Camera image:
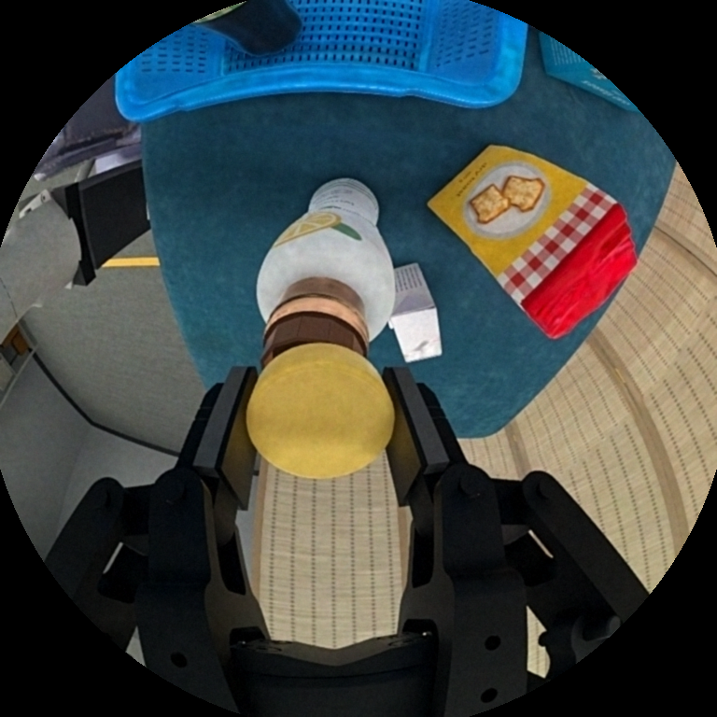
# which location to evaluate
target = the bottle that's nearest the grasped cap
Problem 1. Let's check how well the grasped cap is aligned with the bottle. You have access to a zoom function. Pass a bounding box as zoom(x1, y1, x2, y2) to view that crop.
zoom(220, 300, 430, 510)
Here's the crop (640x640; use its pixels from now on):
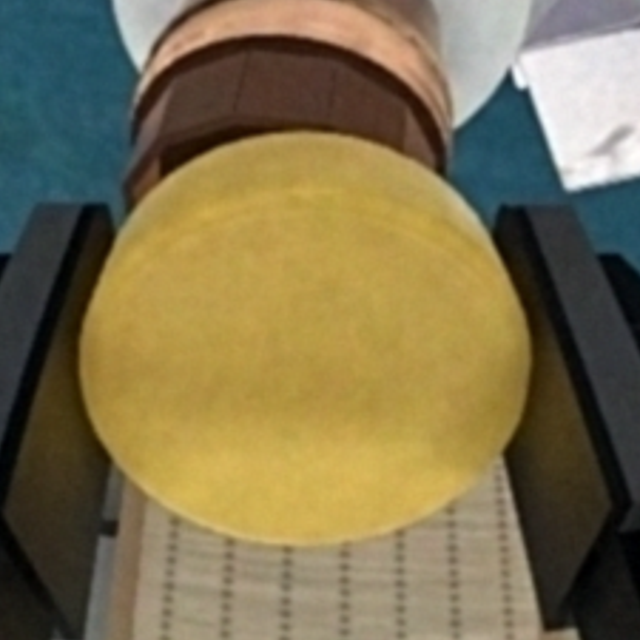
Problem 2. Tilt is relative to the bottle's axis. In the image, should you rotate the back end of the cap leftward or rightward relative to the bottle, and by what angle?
Leftward, 3.7°
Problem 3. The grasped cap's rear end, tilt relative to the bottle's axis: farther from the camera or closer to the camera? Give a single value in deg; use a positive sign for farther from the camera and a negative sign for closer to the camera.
-24.5
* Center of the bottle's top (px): (274, 231)
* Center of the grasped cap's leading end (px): (303, 317)
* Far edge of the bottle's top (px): (265, 315)
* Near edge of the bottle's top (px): (288, 116)
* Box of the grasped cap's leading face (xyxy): [105, 128, 500, 461]
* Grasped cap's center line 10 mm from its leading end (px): (305, 377)
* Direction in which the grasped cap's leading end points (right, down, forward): [-0.14, -0.40, 0.91]
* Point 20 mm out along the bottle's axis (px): (249, 395)
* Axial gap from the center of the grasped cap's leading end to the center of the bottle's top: 0.011 m
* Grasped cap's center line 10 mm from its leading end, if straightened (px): (294, 405)
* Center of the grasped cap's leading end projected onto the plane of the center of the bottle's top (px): (313, 236)
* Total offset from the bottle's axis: 0.004 m
